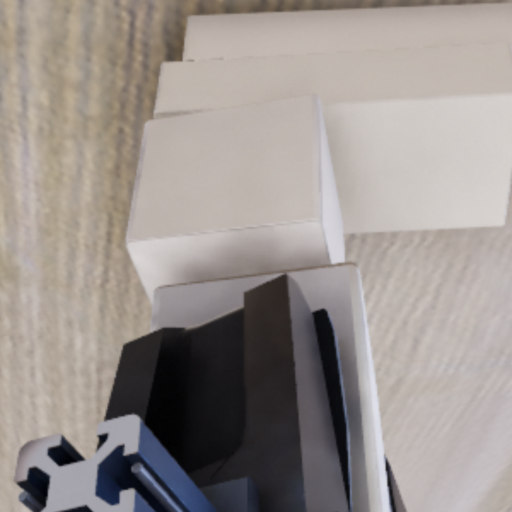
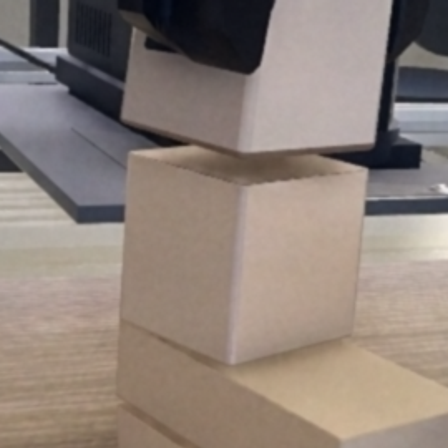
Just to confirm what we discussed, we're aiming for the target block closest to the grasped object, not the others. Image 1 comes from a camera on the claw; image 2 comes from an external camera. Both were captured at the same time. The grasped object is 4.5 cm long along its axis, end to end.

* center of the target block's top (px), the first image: (244,301)
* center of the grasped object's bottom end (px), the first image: (270,340)
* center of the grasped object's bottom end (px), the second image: (246,137)
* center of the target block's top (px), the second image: (250,160)
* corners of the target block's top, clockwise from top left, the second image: (125,151), (257,138), (374,168), (240,185)
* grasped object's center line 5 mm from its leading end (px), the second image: (249,106)
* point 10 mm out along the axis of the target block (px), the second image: (254,101)
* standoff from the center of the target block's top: 5 mm
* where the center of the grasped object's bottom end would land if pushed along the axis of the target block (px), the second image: (244,165)
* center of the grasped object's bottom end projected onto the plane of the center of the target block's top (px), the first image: (270,316)
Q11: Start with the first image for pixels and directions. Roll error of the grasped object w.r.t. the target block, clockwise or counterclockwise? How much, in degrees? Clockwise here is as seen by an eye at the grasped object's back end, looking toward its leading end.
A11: clockwise, 1°
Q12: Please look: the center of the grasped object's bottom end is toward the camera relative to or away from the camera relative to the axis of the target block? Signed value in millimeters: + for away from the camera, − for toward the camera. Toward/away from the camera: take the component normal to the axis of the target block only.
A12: 3
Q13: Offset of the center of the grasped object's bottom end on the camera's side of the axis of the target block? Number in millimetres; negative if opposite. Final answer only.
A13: -3
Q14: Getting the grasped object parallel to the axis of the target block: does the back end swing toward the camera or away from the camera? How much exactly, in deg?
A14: away, 1°
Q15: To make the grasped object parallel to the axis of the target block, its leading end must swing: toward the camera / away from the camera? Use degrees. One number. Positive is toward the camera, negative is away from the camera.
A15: 1
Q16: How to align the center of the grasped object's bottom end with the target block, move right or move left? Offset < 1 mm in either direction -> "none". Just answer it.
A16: left
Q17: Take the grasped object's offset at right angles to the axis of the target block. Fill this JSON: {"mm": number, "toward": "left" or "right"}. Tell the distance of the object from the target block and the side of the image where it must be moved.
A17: {"mm": 4, "toward": "left"}
